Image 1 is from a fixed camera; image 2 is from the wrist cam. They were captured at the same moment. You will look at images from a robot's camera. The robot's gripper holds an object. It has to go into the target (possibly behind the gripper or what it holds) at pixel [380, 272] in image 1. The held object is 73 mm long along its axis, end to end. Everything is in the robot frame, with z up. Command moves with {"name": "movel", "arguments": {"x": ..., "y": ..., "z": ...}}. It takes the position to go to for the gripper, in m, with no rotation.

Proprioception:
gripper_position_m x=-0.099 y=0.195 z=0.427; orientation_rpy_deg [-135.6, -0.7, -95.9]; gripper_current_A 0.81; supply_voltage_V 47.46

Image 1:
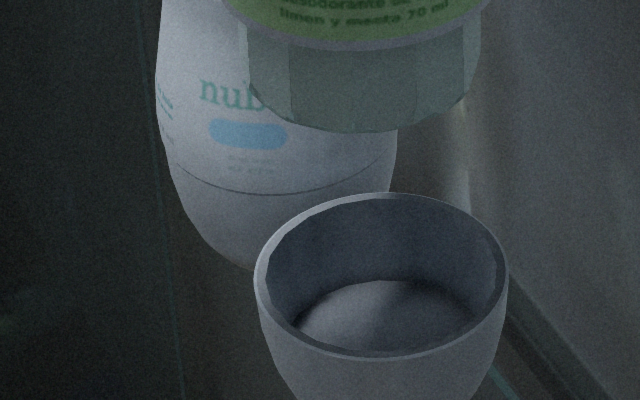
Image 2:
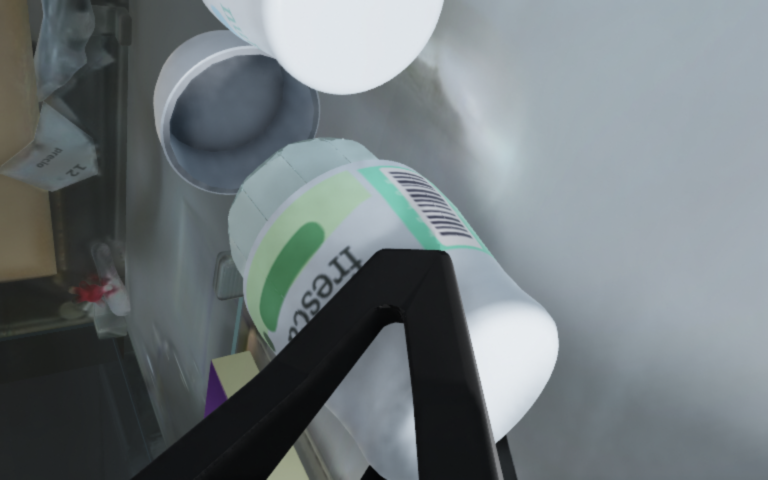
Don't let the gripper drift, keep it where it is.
{"name": "movel", "arguments": {"x": -0.099, "y": 0.195, "z": 0.427}}
